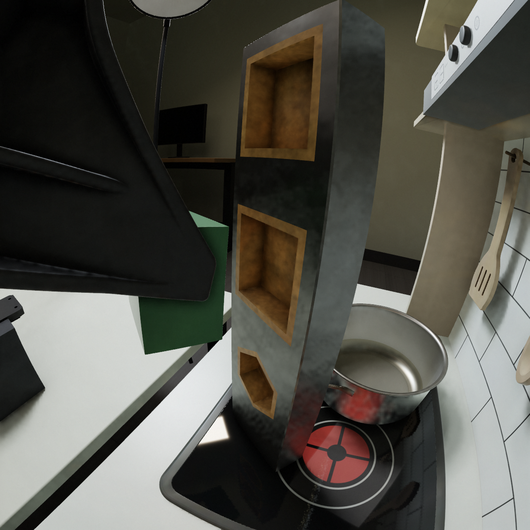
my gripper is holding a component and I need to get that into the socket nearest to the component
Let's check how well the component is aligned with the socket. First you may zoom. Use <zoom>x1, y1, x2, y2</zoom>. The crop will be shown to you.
<zoom>160, 140, 390, 370</zoom>
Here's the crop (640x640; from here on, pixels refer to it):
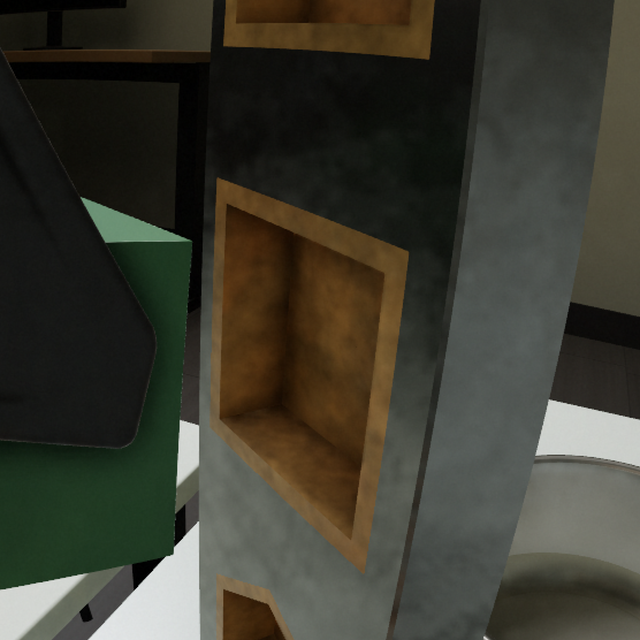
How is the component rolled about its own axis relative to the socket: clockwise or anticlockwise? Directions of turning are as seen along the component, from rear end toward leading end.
Anticlockwise
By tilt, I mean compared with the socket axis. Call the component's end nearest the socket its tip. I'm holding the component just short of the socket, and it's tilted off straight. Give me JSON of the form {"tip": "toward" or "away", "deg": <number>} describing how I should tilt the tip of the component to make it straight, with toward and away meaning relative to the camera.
{"tip": "toward", "deg": 3}
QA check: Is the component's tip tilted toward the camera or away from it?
The tip is tilted 3° away from the camera.
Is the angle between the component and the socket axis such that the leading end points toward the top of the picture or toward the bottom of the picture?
Down
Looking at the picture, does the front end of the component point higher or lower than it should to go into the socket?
lower
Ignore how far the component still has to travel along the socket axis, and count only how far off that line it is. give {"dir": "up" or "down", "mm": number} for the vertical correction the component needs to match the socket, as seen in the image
{"dir": "down", "mm": 4.7}
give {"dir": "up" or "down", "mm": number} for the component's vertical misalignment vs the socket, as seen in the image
{"dir": "up", "mm": 4.7}
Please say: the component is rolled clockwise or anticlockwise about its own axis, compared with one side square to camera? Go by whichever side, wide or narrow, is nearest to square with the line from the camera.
Clockwise
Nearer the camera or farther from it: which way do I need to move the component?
Farther from it.
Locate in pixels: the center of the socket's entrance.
x=284, y=361
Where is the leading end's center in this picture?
x=118, y=357
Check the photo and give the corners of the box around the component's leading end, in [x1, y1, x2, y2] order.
[73, 196, 193, 555]
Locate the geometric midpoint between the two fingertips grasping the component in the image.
x=80, y=346
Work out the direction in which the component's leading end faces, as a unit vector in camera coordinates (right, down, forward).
[0.83, -0.08, 0.56]
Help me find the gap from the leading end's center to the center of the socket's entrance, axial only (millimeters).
25.2 mm
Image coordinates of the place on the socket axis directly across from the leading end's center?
x=122, y=393
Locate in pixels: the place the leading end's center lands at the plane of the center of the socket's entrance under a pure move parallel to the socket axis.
x=283, y=328
